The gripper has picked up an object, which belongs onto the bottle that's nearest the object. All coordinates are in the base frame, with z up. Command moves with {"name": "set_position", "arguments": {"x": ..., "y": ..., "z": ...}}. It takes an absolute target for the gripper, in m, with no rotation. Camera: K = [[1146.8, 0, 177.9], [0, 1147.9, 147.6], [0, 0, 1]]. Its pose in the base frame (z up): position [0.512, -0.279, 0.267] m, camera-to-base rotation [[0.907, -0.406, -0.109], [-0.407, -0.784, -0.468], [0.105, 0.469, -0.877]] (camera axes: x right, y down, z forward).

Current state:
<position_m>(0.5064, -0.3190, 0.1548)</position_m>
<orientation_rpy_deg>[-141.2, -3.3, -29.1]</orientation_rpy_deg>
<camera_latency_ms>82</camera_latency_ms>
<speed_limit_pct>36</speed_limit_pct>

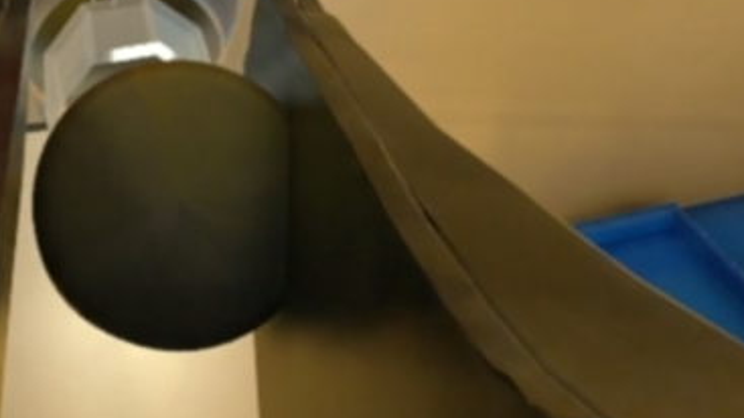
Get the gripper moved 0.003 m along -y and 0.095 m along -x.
{"name": "set_position", "arguments": {"x": 0.4114, "y": -0.3220, "z": 0.1548}}
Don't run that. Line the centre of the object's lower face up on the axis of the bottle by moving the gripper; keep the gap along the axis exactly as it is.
{"name": "set_position", "arguments": {"x": 0.5069, "y": -0.3138, "z": 0.1548}}
